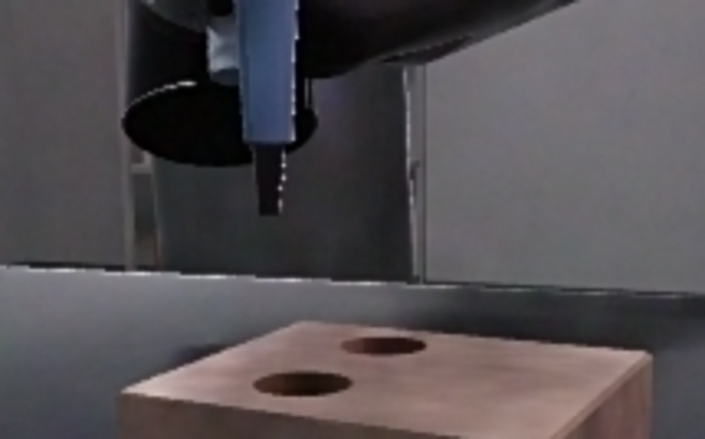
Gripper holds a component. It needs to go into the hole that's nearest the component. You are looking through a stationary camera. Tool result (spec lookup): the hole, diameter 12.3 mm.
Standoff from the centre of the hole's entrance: 20.5 mm
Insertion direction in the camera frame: [0.02, 0.98, 0.17]
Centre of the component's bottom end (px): (269, 214)
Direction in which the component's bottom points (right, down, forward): [0.01, 0.99, 0.15]
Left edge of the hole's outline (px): (252, 384)
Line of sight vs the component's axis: 85 degrees
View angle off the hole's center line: 75 degrees
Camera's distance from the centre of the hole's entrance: 14.5 cm

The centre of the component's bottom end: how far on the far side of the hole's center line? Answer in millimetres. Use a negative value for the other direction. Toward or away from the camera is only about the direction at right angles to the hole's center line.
2.5

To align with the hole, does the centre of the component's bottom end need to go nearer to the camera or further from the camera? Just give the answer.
Nearer
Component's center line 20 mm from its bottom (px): (266, 46)
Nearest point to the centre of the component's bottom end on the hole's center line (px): (299, 216)
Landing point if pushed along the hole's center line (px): (273, 379)
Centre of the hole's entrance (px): (302, 383)
